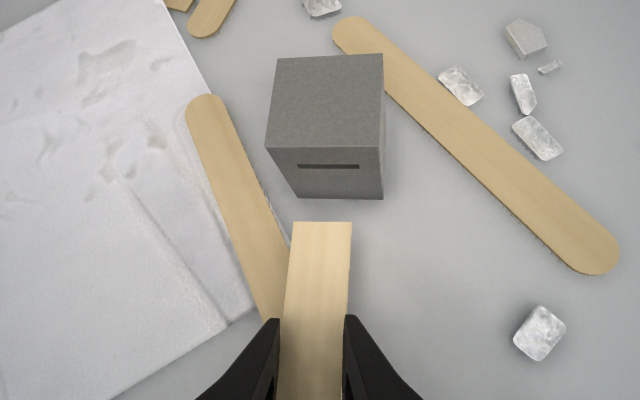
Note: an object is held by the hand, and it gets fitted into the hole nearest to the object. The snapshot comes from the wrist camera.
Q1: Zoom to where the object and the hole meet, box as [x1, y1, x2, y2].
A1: [190, 80, 510, 400]
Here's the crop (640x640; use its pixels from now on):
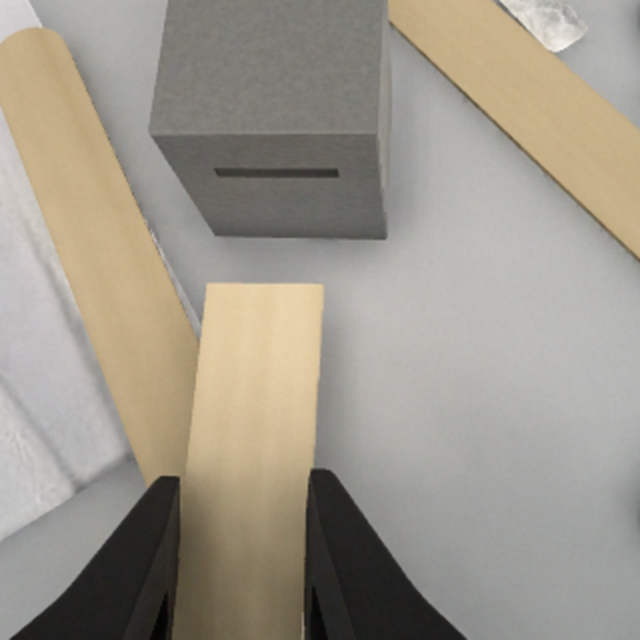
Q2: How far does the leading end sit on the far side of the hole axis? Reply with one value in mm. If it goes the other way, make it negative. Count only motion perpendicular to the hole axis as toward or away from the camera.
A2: +1.7
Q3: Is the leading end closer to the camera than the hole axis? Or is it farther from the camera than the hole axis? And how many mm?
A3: Farther, 1.7 mm
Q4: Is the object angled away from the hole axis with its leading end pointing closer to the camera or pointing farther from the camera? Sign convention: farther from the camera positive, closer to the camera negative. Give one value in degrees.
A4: 0
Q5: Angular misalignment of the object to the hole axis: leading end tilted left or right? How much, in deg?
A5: 0°
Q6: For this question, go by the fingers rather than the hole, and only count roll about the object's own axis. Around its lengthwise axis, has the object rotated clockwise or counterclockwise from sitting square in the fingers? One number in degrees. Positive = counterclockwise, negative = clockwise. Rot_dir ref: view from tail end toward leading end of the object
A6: +15
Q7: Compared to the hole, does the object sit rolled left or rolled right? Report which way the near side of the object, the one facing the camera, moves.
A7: Left
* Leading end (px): (264, 284)
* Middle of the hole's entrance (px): (276, 173)
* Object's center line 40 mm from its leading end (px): (242, 552)
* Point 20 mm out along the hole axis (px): (266, 288)
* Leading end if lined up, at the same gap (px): (266, 281)
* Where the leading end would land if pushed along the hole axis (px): (274, 177)
